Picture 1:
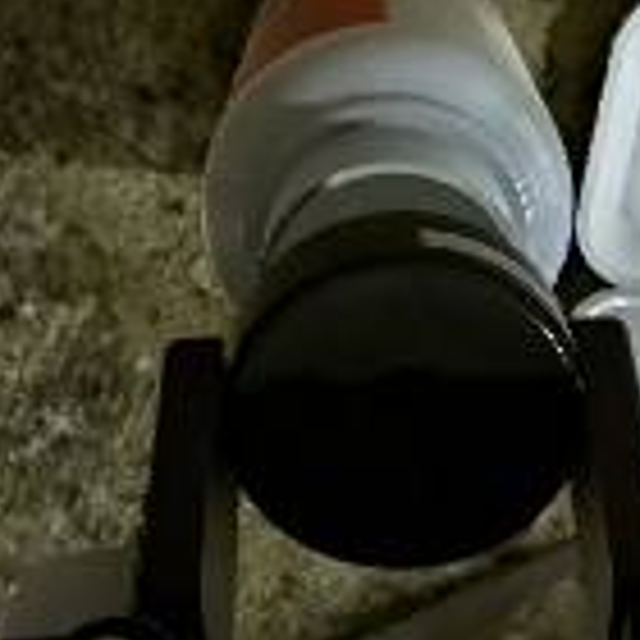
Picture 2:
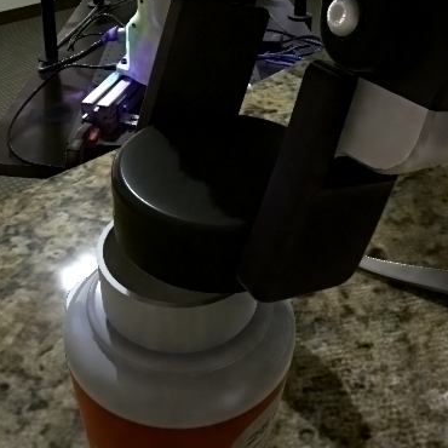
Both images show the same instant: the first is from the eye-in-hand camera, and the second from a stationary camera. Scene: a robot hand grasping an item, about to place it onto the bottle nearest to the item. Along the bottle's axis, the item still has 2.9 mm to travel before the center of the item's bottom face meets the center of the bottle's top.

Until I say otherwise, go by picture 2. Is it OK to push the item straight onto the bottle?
Not yet. Move the item 7.2 mm left and 4.5 mm to the near side. Then guide it straight on.
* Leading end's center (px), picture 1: (401, 364)
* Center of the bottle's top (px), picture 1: (392, 290)
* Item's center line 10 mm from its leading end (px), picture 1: (404, 408)
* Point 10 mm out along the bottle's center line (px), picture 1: (395, 327)
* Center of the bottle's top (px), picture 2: (179, 246)
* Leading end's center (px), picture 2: (218, 221)
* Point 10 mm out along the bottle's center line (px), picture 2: (179, 207)
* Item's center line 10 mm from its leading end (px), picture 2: (221, 180)
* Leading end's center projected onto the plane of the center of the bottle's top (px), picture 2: (217, 232)
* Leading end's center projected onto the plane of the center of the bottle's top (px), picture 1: (400, 353)
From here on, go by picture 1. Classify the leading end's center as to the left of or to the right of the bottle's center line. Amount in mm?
Right, 0.4 mm
